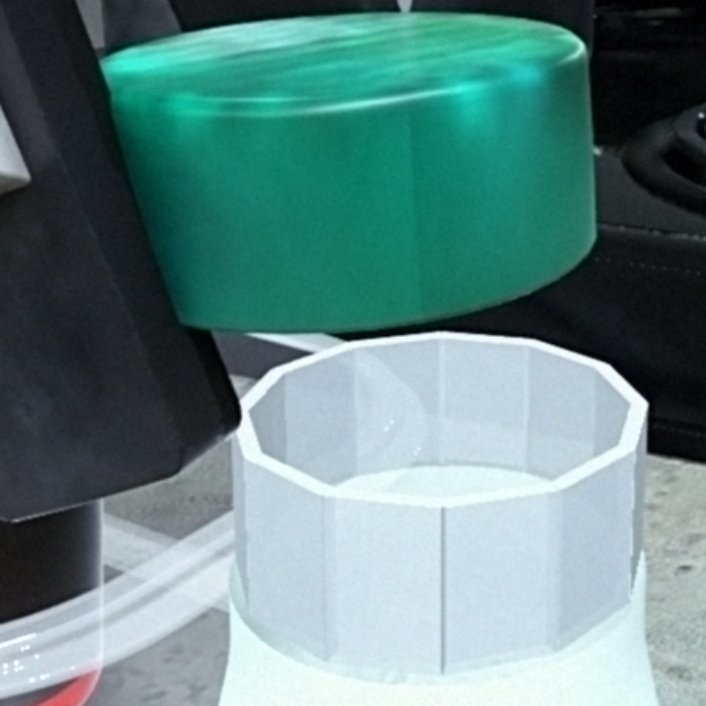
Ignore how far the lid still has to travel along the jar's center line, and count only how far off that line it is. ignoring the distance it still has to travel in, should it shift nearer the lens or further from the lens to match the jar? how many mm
nearer the lens, 2 mm

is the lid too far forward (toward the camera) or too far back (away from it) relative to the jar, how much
too far back, 2 mm

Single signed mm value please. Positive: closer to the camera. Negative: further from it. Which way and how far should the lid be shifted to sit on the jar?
2

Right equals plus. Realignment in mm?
7 mm

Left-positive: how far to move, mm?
-7 mm

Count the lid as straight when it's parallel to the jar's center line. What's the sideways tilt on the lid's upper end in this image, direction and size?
Left, 3°
